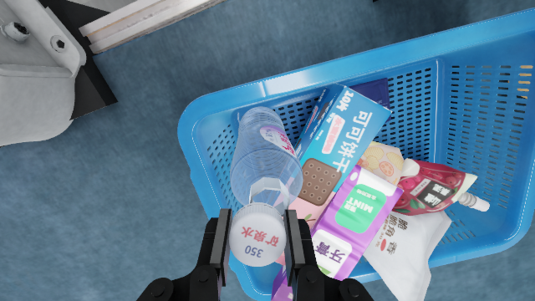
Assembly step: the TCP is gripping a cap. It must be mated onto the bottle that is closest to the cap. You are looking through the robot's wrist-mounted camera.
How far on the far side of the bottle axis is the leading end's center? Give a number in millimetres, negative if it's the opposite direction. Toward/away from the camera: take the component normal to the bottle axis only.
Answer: 9.9
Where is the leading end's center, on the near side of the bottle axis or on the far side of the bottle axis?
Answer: far side
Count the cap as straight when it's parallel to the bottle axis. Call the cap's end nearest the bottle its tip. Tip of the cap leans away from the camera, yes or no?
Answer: Yes
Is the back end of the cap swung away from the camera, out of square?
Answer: No
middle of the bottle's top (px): [269, 205]
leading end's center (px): [257, 227]
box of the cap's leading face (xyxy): [231, 202, 283, 251]
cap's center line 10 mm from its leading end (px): [257, 235]
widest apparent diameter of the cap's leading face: 53 px
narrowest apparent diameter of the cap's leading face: 50 px
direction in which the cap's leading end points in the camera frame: [-0.04, -0.12, 0.99]
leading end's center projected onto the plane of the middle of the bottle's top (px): [257, 218]
